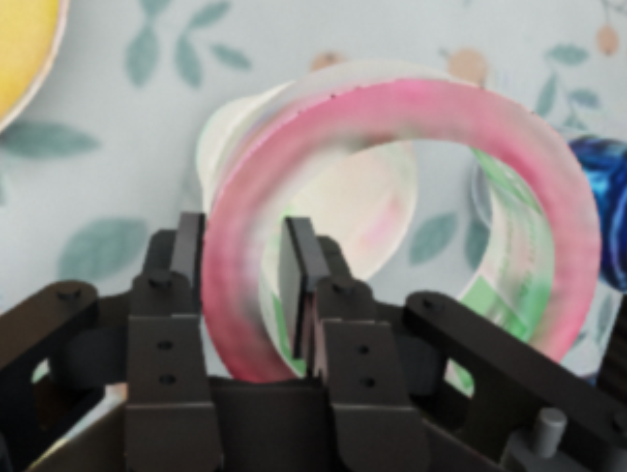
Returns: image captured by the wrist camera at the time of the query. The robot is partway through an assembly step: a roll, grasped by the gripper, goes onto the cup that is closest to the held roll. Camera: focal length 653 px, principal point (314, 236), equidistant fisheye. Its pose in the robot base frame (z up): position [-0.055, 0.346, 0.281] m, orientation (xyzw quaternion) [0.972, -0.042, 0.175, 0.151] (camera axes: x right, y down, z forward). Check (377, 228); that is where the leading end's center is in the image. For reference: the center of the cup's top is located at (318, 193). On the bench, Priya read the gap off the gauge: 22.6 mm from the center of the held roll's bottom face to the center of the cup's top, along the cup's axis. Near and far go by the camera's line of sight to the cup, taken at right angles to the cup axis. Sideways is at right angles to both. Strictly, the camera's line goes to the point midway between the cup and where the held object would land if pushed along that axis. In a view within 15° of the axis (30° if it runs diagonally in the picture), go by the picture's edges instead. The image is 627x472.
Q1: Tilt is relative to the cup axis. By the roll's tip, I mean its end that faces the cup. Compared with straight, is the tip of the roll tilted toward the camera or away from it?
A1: The tip is tilted 9.5° away from the camera.

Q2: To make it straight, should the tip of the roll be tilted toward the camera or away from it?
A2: The tip should be tilted 9.5° toward the camera.

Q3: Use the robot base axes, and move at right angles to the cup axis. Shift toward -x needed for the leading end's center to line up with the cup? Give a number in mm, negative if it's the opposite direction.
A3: +11.1

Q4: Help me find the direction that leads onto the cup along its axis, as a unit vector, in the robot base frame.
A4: [0.00, 0.00, -1.00]

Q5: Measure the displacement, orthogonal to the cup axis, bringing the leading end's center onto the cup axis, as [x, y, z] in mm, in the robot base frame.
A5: [-11.1, 7.4, 0.0]

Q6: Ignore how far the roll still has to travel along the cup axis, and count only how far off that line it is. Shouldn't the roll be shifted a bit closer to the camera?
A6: Yes

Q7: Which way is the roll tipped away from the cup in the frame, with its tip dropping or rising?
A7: rising

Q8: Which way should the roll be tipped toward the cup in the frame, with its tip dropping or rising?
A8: dropping
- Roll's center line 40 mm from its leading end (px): (409, 281)
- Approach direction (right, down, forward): [-0.35, -0.28, 0.89]
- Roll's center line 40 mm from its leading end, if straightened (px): (443, 270)
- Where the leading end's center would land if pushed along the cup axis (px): (348, 211)
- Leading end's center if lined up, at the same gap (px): (344, 210)
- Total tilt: 14.0°
